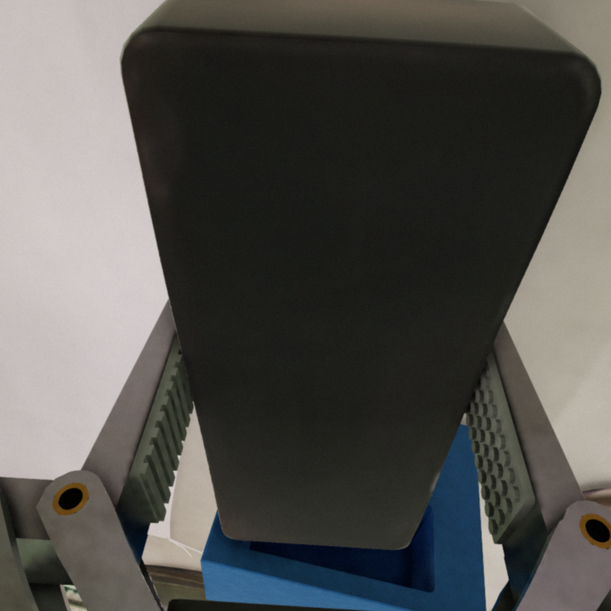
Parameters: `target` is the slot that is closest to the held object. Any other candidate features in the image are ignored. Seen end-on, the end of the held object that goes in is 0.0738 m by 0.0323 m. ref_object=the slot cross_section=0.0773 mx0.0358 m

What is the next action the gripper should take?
Tilt the held object's back end 4° to the right, pivoting on its leading end. Turn it 8° clockwise, as seen from its back end. Shift the held object 12 mm to the right. Then push it straight in.

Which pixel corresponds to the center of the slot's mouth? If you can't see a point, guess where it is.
[343, 525]

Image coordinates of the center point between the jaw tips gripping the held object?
[332, 310]

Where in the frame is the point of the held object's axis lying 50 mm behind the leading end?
[322, 443]

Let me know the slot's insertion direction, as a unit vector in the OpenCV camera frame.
[-0.10, 0.71, 0.70]

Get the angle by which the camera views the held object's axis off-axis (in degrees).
25°

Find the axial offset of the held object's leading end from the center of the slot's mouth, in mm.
4 mm

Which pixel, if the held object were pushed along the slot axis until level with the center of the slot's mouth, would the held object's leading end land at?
[315, 511]

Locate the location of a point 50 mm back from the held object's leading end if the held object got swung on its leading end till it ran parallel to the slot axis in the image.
[332, 446]
